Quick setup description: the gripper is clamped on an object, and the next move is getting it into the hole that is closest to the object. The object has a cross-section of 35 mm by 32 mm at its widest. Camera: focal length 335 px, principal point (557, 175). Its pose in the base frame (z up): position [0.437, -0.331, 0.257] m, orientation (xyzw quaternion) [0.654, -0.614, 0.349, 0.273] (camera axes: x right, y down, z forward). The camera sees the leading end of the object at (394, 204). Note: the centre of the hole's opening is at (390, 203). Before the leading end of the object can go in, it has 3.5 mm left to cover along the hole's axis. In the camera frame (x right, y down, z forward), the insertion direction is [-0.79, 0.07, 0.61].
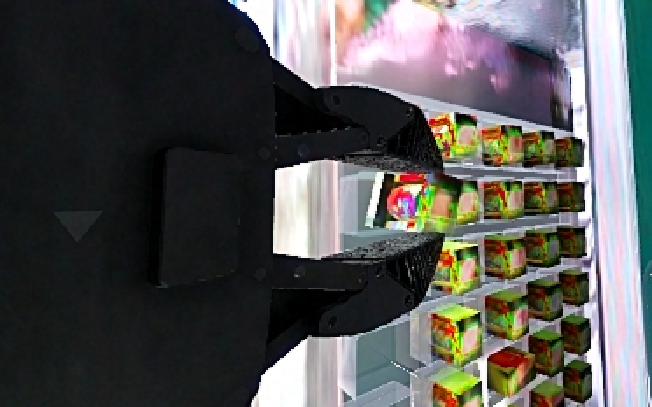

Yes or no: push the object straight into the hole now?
No. Turn the object 12 degrees counterclockwise, as seen from its rear end. Then guide it straight in.

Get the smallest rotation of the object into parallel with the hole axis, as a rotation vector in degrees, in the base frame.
[-2, 1, 0]

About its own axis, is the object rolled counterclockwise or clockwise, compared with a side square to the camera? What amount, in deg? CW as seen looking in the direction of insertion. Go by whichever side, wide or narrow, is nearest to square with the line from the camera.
11 degrees clockwise

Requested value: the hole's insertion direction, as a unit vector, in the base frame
[0.00, 0.00, -1.00]

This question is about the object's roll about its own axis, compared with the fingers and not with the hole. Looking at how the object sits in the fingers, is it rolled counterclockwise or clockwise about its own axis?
Clockwise
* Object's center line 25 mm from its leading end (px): (416, 203)
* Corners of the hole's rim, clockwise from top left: (357, 170), (419, 173), (419, 231), (356, 238)
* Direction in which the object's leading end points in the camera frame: [-0.81, 0.06, 0.58]
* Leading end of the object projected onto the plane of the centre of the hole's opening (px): (392, 204)
